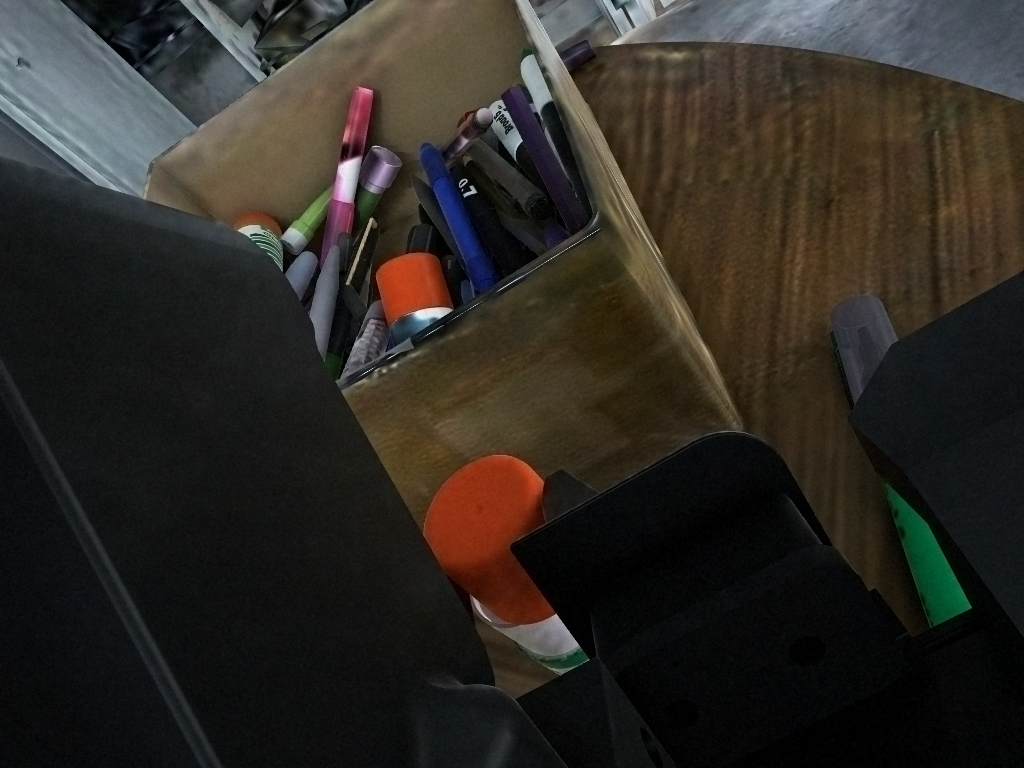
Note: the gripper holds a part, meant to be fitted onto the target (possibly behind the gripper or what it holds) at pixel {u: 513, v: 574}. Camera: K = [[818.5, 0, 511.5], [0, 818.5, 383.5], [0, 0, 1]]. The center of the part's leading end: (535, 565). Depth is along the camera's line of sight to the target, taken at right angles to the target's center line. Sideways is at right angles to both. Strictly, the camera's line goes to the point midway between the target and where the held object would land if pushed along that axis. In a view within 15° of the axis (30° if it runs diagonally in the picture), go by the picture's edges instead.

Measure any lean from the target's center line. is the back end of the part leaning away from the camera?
yes
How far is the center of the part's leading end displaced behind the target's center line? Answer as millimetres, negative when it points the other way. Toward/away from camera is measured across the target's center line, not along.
-5.8
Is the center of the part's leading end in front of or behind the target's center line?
in front
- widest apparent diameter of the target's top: 110 px
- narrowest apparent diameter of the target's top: 85 px
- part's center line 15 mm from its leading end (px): (498, 530)
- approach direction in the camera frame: [0.51, 0.52, 0.68]
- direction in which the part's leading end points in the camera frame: [0.49, 0.59, 0.64]
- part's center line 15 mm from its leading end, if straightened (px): (497, 536)
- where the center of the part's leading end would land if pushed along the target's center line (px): (542, 570)
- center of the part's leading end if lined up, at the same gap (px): (505, 569)
